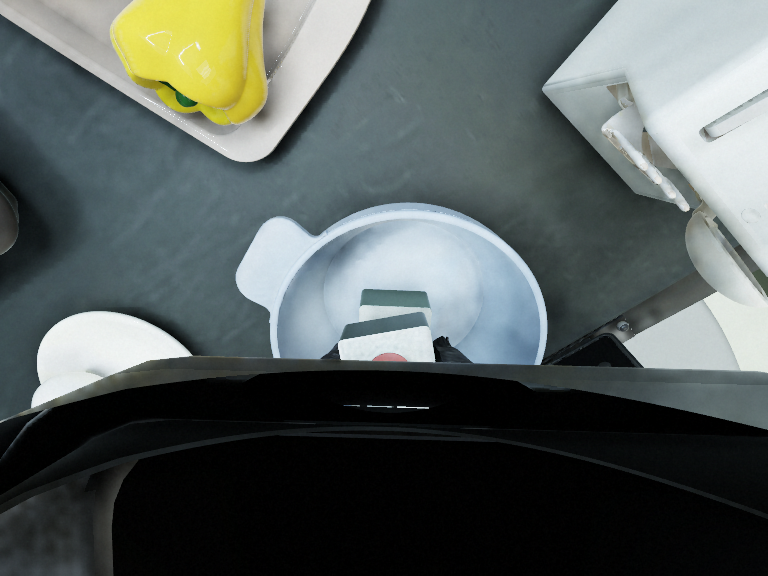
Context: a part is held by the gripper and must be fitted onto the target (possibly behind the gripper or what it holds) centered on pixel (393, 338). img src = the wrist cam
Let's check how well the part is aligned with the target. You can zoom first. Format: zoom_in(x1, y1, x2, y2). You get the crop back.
zoom_in(320, 260, 480, 420)
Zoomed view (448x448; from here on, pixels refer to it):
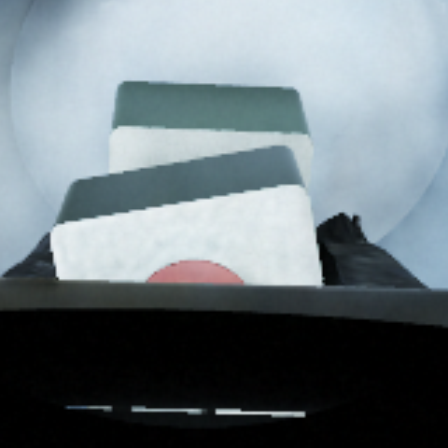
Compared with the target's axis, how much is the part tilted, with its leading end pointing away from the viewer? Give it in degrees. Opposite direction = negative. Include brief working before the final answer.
Leading end at [197, 262]
10 mm back along its center line: [197, 287]
If it were straight, that would be at [198, 297]
The difference has a component of 10.0 px toward the viewer
At about 5.37 px/mm, that's 10.0 / 5.37 = 1.9 mm
Its back end leans asin(1.9 / 10) = 11° that way, so its leading end points away from the viewer
Answer: 11
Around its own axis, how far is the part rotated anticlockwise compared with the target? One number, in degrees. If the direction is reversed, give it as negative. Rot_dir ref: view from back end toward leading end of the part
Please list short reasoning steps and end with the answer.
Across its leading end, its midline runs from [86, 281] to [309, 244]
Matched to the target, that would run from [84, 257] to [310, 268]
So it's rolled about 13° anticlockwise
Answer: 13
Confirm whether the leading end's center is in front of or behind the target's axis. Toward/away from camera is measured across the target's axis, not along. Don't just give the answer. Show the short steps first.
Leading end at [197, 262], target at [207, 219]
Gap along the axis ≈ 20.3 mm
Pushed straight on, it lands at [195, 202]
Its miss has a component of 17.8 px toward the viewer
Scale that way ≈ 4.73 px/mm
Offset = 17.8 / 4.73 = 3.8 mm
Answer: in front
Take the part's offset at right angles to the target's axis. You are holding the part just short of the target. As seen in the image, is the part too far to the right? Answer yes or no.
No
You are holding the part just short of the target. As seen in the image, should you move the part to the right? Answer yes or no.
Yes
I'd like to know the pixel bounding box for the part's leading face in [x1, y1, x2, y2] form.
[64, 140, 325, 378]
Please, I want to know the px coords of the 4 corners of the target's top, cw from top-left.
[108, 127], [315, 135], [297, 304], [105, 297]
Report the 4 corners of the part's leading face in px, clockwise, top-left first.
[64, 180], [292, 140], [325, 342], [107, 378]
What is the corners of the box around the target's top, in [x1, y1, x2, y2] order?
[105, 127, 315, 304]
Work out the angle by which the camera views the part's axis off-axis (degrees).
22
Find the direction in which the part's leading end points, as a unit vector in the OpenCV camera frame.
[0.01, -0.21, 0.98]
